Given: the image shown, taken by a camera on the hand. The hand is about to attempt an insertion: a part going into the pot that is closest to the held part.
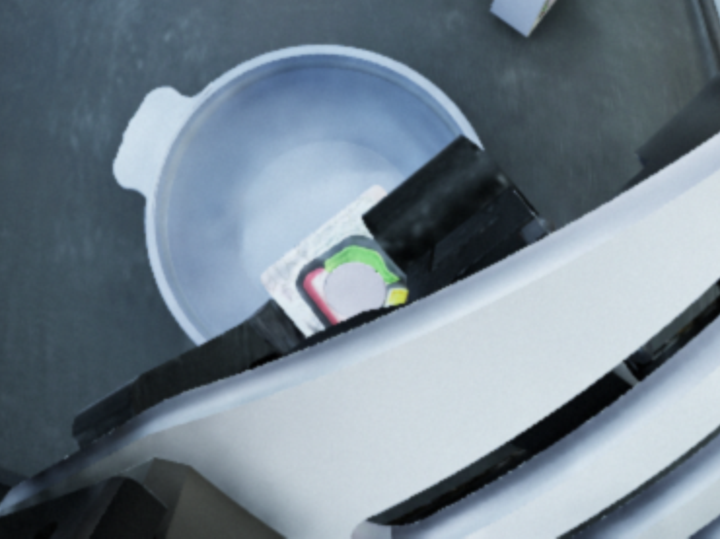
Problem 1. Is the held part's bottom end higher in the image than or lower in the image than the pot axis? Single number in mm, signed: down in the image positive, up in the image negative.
19.2
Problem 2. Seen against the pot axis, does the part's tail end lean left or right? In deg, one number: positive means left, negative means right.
6
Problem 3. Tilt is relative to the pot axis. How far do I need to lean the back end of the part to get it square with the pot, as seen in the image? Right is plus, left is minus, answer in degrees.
6°
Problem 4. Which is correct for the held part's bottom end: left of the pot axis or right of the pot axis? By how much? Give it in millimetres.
Right, 17.0 mm
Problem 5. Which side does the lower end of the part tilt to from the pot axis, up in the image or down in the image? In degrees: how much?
Up, 19°
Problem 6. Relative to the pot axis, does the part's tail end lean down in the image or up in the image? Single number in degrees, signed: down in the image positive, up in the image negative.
19
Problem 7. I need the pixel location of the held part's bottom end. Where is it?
(366, 269)
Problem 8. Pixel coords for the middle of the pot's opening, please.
(316, 211)
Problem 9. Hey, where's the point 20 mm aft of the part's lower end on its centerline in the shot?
(357, 288)
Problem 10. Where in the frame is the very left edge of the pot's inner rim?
(153, 202)
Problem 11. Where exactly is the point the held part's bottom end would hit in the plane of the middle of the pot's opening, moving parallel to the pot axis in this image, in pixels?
(367, 271)
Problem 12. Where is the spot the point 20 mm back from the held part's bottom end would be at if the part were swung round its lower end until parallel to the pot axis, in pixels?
(364, 264)
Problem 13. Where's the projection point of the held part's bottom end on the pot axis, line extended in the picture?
(312, 205)
